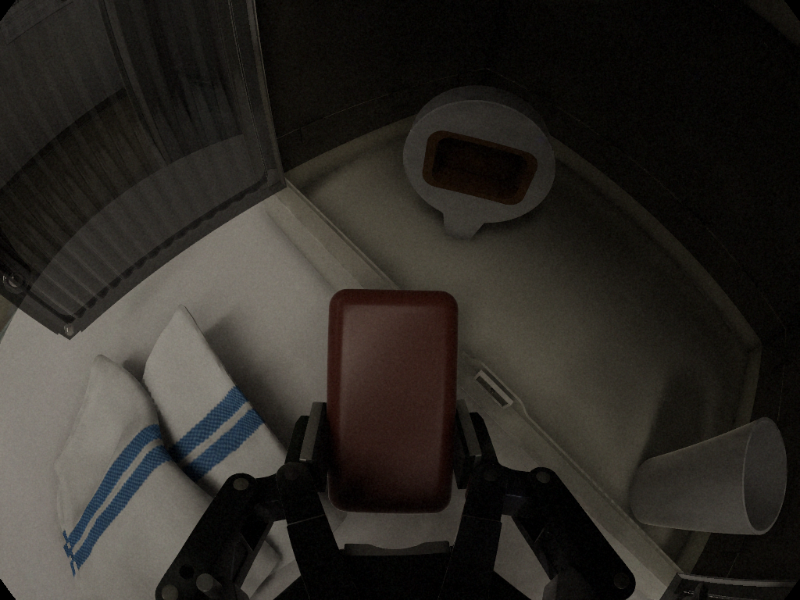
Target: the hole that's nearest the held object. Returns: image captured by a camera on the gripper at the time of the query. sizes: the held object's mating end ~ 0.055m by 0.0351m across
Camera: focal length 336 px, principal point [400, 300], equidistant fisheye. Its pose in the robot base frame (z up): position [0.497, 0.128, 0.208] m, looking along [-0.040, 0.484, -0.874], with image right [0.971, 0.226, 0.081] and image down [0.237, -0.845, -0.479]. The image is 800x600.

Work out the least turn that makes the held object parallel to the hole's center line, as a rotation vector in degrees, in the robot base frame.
[-22, 0, -13]
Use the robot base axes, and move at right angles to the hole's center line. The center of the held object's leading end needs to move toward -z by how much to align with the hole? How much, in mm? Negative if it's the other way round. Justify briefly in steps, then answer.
Move to the right ≈ 30.2 mm, along [1.00, 0.00, 0.04]
Move further from the camera ≈ -0.4 mm, along [0.04, 0.00, -1.00]
z: 30.2 × 0.04 + -0.4 × -1.0 = 1.6 mm
So: -1.6
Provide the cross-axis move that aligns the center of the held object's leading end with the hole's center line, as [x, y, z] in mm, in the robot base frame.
[30.1, 0.0, 1.7]
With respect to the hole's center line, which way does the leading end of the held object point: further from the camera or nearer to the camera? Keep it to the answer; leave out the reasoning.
Nearer
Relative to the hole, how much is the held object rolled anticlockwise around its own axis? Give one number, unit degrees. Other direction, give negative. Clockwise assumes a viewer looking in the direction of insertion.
0
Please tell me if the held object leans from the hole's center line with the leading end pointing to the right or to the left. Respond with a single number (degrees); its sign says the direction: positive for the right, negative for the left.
-12
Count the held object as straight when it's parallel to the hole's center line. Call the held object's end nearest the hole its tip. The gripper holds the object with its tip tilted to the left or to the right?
The tip is tilted to the left.
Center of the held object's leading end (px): [394, 292]
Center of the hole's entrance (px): [478, 169]
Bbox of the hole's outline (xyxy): [430, 134, 531, 201]
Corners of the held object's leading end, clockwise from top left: [335, 286], [452, 289], [442, 298], [345, 295]
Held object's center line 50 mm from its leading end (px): [391, 403]
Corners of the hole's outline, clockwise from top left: [438, 134], [531, 158], [512, 201], [430, 181]
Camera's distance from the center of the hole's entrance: 22.0 cm
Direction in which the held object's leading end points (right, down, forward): [0.02, -0.99, 0.12]
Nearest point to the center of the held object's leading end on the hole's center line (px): [459, 307]
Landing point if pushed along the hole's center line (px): [431, 160]
